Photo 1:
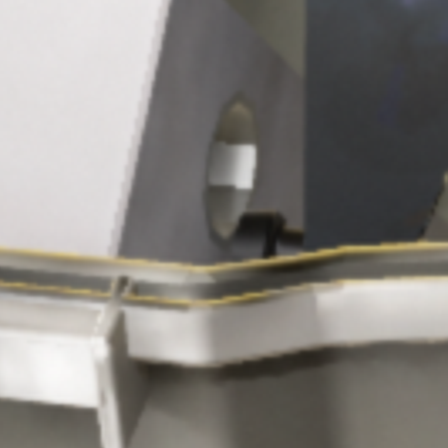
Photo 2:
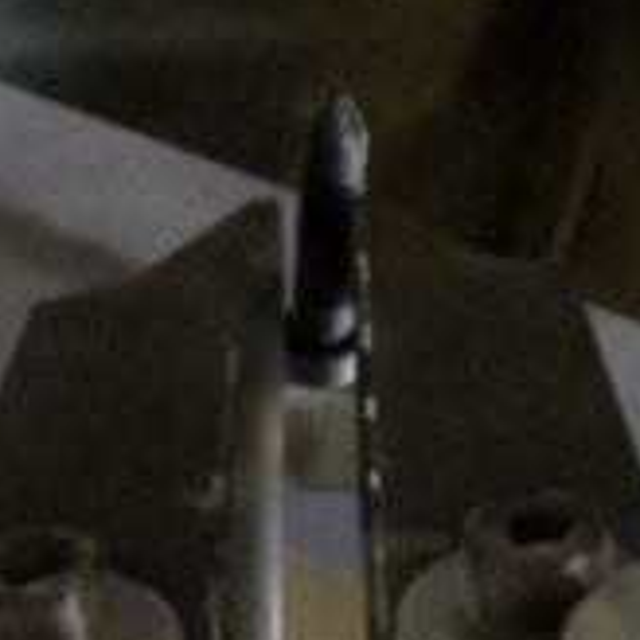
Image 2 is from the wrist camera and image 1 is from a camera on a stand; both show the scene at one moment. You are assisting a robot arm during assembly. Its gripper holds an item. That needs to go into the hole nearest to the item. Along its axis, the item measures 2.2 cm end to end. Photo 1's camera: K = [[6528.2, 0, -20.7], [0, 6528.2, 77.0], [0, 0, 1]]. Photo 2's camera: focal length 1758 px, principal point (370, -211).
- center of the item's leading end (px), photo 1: (242, 250)
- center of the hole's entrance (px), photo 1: (232, 170)
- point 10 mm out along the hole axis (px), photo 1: (346, 184)
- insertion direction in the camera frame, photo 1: [-0.92, -0.11, 0.37]
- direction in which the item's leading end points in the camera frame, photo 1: [-0.95, -0.09, 0.29]
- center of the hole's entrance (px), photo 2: (319, 432)
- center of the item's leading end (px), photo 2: (318, 362)
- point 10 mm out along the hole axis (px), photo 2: (341, 309)
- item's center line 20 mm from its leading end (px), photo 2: (335, 118)
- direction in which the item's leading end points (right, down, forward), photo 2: [-0.07, 0.96, 0.28]
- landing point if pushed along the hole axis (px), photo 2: (315, 375)
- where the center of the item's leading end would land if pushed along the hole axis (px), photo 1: (229, 248)
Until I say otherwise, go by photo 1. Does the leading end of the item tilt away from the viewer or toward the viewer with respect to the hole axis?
toward
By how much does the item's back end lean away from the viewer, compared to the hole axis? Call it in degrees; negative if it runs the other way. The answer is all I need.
5.4
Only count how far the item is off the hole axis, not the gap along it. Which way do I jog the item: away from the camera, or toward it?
toward
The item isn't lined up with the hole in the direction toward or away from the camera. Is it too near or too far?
Too far
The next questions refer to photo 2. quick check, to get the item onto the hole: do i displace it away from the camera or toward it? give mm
toward the camera, 7 mm
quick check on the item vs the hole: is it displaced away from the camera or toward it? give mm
away from the camera, 7 mm
